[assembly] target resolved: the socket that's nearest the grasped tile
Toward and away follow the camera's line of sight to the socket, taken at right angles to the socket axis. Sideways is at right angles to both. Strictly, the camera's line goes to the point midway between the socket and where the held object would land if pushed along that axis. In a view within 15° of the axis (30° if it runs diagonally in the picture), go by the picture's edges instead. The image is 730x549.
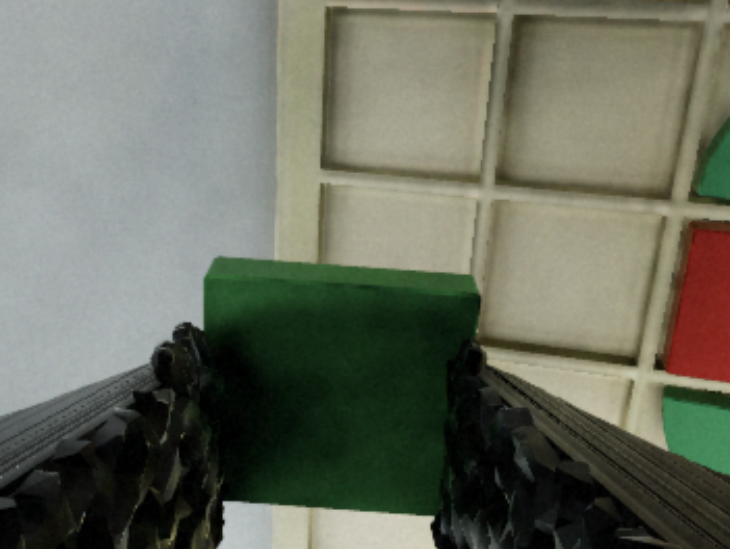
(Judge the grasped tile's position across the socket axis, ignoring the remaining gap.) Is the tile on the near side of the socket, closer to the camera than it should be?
Yes
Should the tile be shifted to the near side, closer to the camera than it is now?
No
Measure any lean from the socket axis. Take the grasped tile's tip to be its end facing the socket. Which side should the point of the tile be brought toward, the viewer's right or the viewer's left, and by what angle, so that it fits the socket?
The viewer's right, 11°
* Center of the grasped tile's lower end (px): (335,378)
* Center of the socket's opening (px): (391,264)
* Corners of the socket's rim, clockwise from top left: (318,181), (478,197), (463,345), (314,323)
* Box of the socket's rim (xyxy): [314, 181, 478, 345]
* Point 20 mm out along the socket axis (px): (369,311)
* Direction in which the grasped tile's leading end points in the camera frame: [0.03, -0.34, 0.94]
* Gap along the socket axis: 54.8 mm
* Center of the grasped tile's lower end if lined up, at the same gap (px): (305,445)
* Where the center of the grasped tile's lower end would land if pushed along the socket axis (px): (412,218)
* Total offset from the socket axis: 9.4 mm
